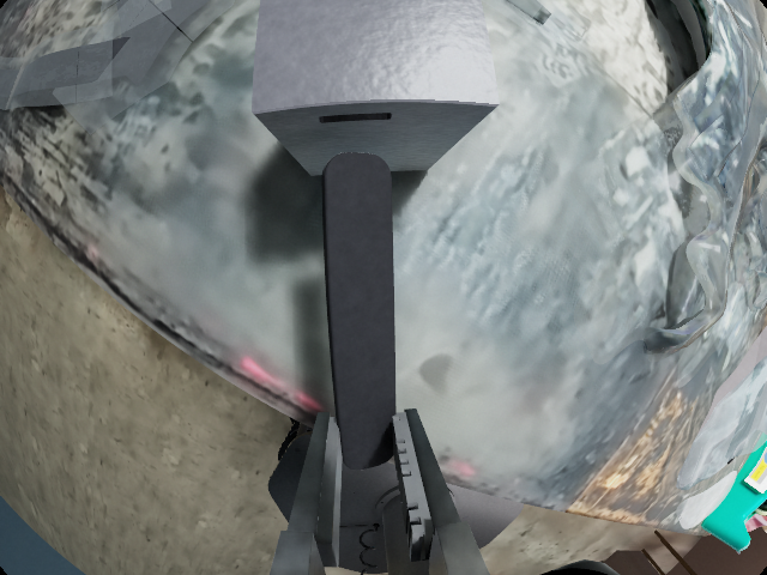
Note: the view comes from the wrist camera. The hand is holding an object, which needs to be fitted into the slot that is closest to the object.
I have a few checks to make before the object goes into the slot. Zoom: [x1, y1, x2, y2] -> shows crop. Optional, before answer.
[200, 40, 560, 400]
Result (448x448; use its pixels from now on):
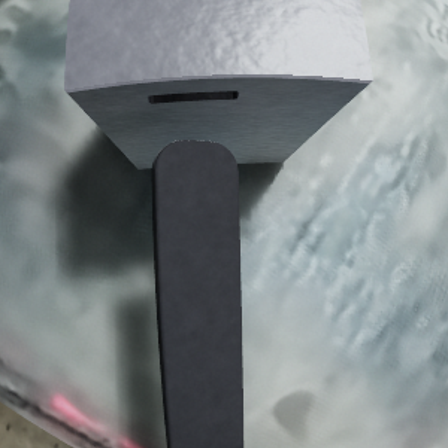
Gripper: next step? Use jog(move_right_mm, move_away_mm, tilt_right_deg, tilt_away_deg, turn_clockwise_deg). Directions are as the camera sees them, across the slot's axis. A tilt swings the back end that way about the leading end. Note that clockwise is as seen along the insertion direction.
jog(0.0, 0.3, 2, 0, -20)
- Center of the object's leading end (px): (195, 141)
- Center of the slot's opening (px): (193, 96)
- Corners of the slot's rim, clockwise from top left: (146, 96), (239, 91), (237, 99), (149, 104)
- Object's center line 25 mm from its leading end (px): (197, 267)
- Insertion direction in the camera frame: [-0.05, -0.98, -0.17]
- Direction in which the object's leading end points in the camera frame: [-0.02, -0.99, -0.17]
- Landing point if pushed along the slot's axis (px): (193, 96)
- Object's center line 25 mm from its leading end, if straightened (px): (201, 267)
